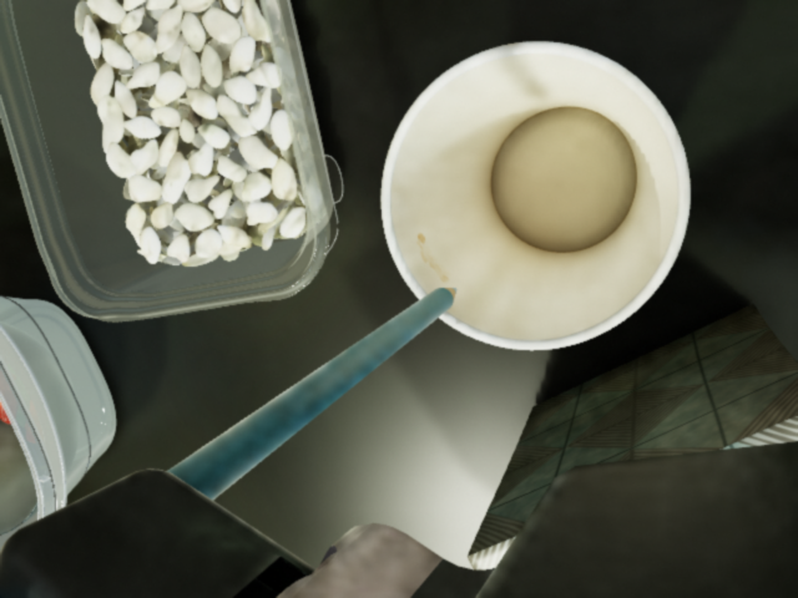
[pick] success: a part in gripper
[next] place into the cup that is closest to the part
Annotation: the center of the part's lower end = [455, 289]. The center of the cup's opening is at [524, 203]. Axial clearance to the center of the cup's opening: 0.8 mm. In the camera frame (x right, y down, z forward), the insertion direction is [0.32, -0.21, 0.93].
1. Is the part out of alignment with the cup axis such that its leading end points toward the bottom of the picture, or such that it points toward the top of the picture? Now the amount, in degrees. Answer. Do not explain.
0°

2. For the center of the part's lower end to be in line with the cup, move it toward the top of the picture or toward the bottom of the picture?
up

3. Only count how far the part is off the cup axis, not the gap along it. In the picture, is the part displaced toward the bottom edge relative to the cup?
Yes

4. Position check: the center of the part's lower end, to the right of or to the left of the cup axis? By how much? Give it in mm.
left, 20.0 mm

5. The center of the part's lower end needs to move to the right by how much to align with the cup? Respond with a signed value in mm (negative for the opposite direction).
+20.0

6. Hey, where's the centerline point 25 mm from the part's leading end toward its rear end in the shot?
[430, 307]

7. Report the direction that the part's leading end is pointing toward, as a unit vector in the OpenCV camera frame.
[0.34, -0.21, 0.92]

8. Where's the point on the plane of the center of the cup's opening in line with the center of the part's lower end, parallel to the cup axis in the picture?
[455, 289]
